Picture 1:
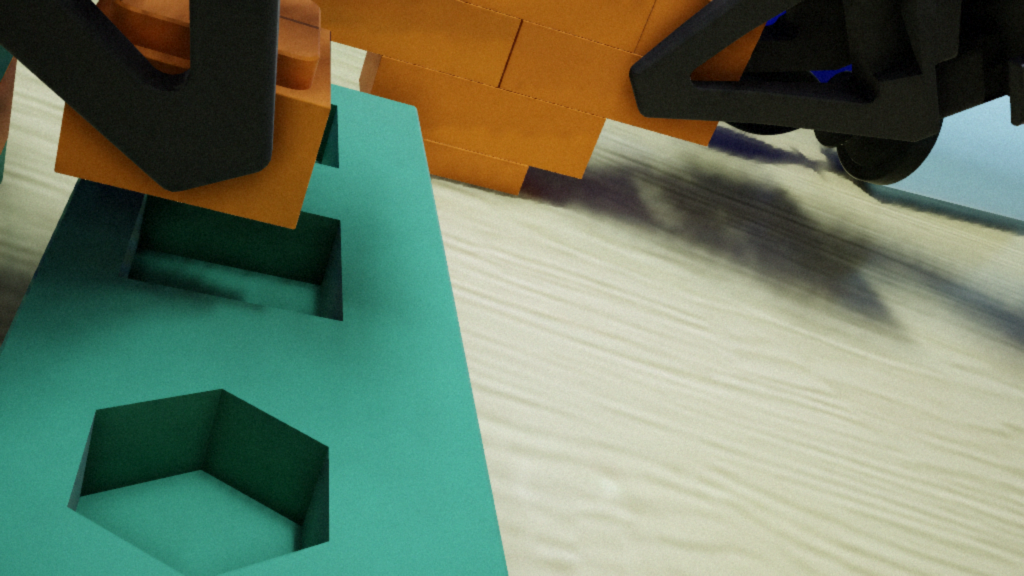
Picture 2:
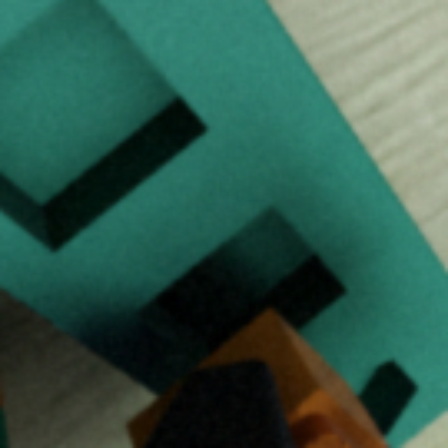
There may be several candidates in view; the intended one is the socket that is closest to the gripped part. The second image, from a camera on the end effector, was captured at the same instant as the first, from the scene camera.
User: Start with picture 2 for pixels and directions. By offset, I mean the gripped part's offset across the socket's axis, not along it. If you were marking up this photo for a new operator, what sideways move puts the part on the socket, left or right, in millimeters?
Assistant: Right, 9.1 mm
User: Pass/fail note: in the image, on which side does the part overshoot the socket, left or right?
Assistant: Left
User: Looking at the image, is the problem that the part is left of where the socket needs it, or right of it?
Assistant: It's left of it.
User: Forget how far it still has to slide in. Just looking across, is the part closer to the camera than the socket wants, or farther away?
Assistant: farther away
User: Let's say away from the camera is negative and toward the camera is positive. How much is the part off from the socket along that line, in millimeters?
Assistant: -6.0 mm
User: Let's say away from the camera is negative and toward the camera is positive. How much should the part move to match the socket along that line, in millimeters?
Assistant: +6.0 mm
